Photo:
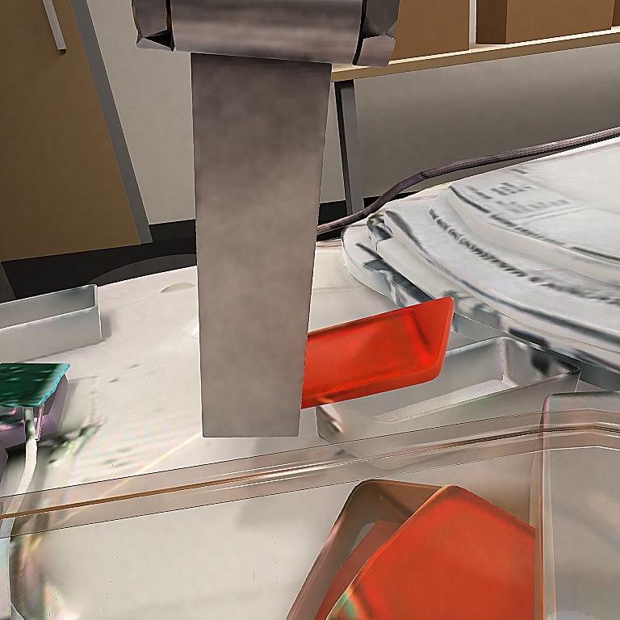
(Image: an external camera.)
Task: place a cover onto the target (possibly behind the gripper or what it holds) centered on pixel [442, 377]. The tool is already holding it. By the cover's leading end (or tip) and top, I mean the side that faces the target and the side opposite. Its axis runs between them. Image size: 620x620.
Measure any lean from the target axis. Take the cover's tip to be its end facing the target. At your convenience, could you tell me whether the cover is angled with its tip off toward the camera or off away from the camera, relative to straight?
Away
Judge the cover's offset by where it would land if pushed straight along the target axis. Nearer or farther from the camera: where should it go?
farther
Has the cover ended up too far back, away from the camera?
No
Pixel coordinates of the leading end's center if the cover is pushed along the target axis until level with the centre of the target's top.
(350, 402)
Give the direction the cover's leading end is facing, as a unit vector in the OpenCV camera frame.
[0.24, 0.85, 0.47]
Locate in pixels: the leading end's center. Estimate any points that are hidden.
(346, 365)
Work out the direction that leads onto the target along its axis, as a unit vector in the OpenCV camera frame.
[0.13, 0.88, 0.46]
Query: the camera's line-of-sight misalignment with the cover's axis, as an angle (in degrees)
55
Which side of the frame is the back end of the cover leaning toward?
Left
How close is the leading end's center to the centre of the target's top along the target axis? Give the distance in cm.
1.21 cm
